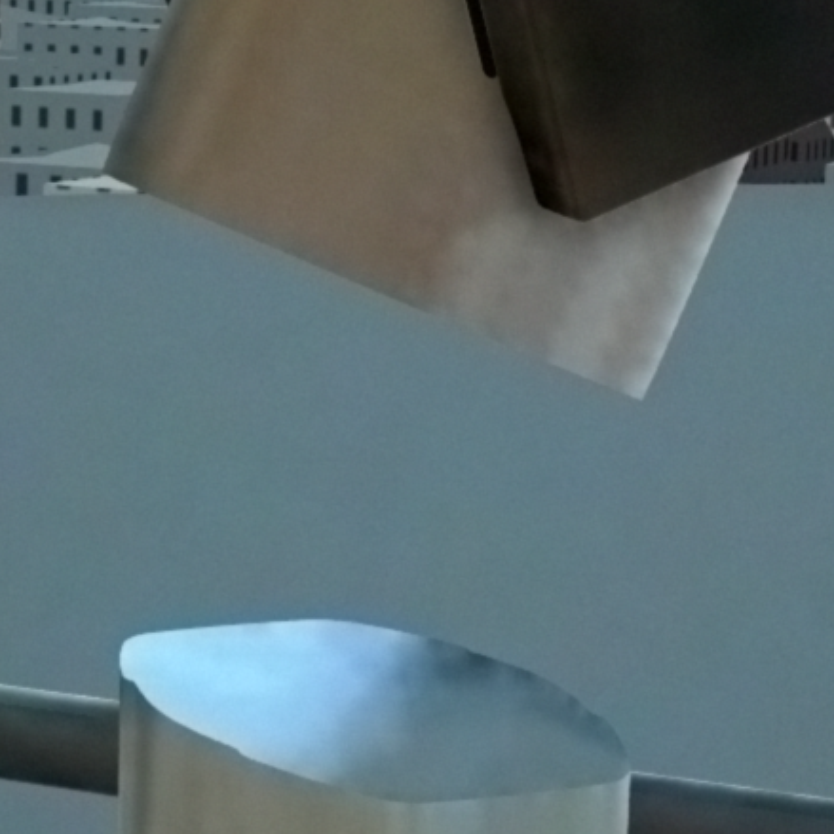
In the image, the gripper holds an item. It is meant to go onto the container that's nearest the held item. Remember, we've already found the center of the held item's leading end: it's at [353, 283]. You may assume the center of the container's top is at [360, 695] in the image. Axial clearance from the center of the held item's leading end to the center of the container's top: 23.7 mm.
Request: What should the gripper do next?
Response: Swing the item's tail end 21° to the left and 6° toward the viewer, pivoting on its lower end. Move the item 1 mm to the right and 9 mm toward the viewer. Then push it straight on.

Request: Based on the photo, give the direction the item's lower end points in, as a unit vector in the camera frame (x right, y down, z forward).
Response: [-0.39, 0.92, 0.07]

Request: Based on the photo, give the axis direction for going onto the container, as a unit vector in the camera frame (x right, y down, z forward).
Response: [-0.02, 0.99, 0.16]

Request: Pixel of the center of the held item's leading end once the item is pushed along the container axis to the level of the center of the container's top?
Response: [344, 657]

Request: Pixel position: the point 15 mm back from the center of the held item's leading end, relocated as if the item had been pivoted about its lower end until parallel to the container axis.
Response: [360, 39]
